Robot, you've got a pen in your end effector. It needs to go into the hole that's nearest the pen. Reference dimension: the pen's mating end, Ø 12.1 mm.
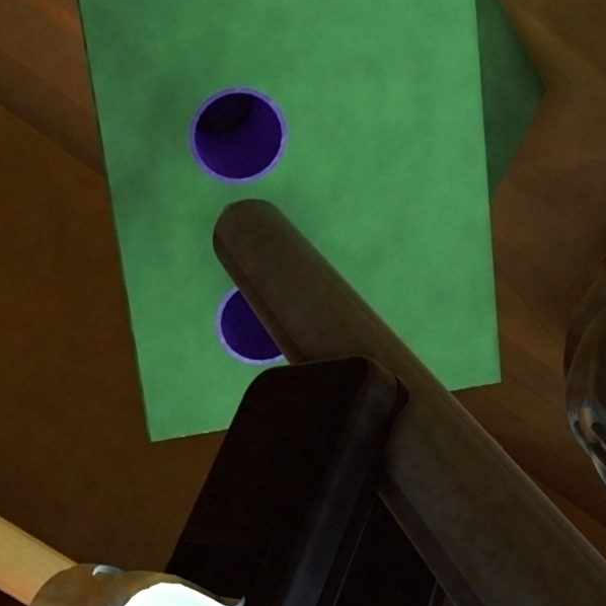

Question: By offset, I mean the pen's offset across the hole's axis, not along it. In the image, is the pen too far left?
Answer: Yes
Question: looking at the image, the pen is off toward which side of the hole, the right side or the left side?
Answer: the left side
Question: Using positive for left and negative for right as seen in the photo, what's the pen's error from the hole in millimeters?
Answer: +3.1 mm
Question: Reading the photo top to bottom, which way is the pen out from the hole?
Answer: Toward the bottom
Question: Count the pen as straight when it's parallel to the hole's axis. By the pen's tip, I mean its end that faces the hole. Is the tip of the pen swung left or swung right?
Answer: It's swung left.
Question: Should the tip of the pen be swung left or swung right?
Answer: It should be swung right.
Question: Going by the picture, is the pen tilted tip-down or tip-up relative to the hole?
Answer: tip-up
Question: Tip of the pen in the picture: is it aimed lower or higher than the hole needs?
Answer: higher
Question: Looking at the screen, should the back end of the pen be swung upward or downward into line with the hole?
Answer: upward
